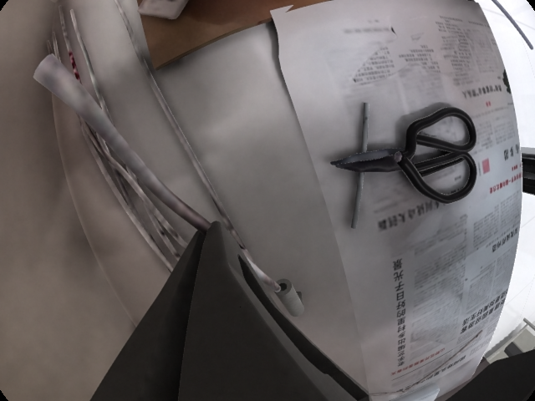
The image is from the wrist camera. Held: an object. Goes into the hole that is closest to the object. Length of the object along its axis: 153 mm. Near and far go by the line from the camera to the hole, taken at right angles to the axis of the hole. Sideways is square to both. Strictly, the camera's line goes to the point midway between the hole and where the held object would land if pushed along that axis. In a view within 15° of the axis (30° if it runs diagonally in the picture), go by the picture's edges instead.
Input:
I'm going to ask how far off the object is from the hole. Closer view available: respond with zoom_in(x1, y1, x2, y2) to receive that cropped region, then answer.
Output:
zoom_in(240, 240, 340, 340)
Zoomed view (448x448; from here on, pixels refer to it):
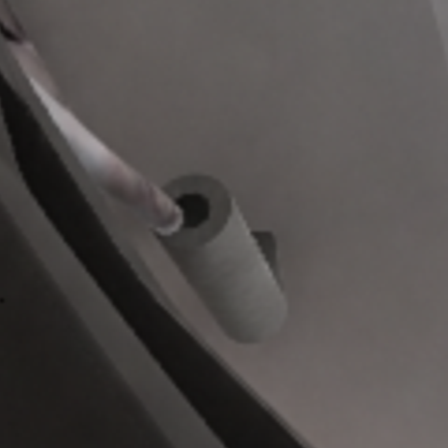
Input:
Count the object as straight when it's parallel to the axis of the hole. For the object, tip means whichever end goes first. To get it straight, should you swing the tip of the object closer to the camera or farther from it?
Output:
closer
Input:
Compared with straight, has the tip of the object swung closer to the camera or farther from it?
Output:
farther
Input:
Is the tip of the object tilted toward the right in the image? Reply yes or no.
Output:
yes
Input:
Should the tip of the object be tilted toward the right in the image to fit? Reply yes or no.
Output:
no
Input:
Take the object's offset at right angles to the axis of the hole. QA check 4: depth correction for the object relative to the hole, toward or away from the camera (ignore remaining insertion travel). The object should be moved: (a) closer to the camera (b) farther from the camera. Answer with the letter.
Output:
b
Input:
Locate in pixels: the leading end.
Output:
(167, 218)
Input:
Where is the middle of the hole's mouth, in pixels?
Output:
(190, 210)
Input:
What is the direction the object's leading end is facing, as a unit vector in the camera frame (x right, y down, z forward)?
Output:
[0.35, 0.56, 0.75]
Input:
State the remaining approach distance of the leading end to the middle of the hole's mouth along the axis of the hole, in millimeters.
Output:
4.0 mm
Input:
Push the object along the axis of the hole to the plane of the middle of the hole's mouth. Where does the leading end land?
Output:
(174, 230)
